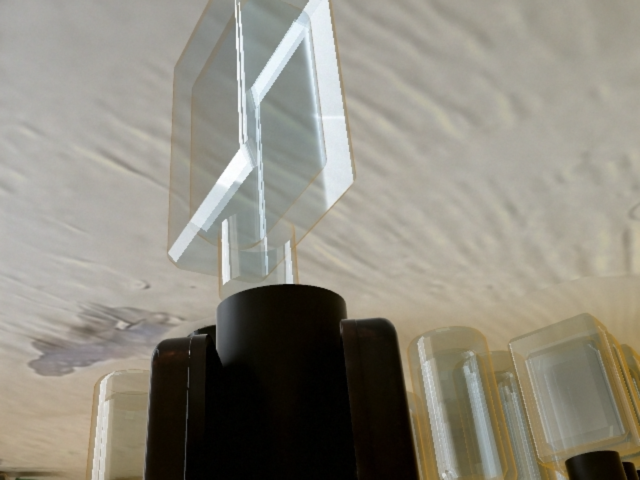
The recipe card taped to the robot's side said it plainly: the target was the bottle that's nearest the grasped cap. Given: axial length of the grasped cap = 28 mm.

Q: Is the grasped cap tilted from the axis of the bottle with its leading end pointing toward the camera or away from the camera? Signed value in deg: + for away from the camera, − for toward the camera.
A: -5
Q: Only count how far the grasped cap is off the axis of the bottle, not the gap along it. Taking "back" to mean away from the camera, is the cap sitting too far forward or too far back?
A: too far forward
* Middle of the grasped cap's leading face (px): (281, 311)
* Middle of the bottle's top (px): (259, 293)
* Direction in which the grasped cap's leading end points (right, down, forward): [-0.07, -0.88, 0.46]
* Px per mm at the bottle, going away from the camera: 3.1
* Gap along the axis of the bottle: 0.51 cm
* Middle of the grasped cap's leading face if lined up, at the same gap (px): (260, 322)
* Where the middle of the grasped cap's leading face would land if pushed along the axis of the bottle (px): (279, 281)
